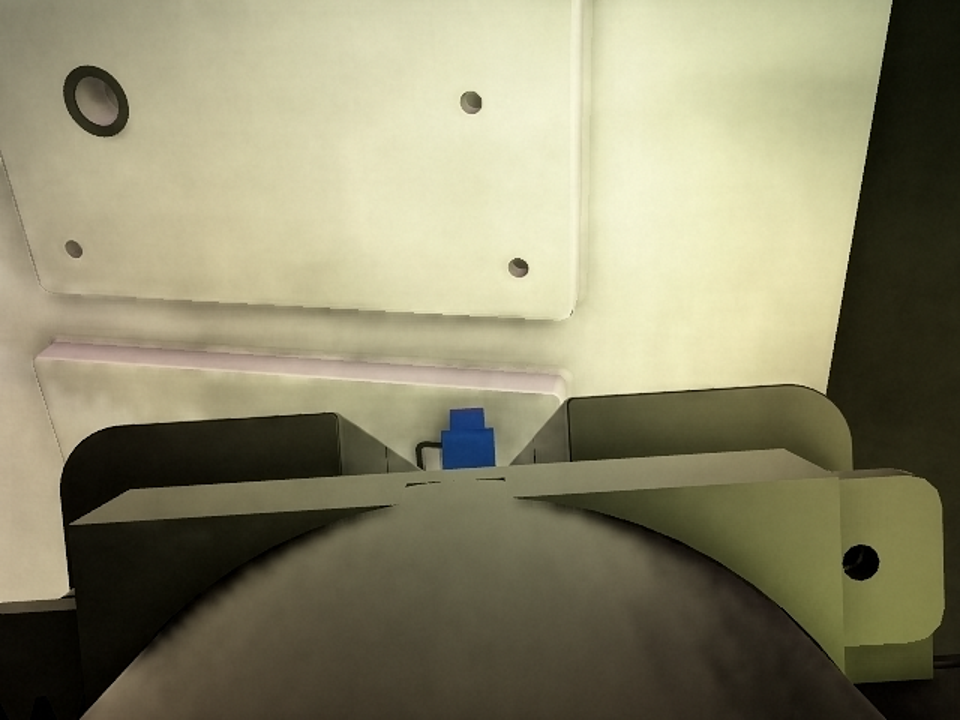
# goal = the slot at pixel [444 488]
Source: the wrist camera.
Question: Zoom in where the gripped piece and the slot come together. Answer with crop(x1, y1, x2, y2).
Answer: crop(320, 290, 630, 600)
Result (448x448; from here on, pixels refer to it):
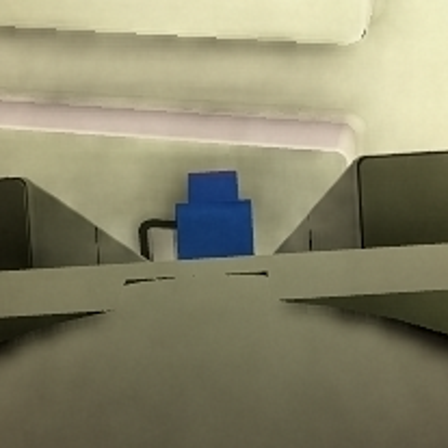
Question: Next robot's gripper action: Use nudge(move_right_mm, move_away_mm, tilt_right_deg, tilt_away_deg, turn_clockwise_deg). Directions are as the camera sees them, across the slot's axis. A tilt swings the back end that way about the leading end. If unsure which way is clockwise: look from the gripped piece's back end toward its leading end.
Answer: nudge(-1.7, 15.9, -13, 5, 0)
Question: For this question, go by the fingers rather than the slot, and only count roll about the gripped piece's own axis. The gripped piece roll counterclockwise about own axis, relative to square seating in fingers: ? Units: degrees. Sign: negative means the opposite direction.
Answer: -1
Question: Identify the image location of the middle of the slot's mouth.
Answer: (179, 286)
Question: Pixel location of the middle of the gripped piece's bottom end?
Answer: (215, 227)
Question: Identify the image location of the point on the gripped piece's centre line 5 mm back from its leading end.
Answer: (216, 248)
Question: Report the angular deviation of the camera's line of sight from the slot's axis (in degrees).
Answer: 40°
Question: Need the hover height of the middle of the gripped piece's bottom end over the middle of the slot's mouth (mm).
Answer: 5 mm
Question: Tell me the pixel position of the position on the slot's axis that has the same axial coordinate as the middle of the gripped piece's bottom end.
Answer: (172, 306)
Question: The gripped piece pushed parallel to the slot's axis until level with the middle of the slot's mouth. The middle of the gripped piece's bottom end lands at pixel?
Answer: (222, 208)
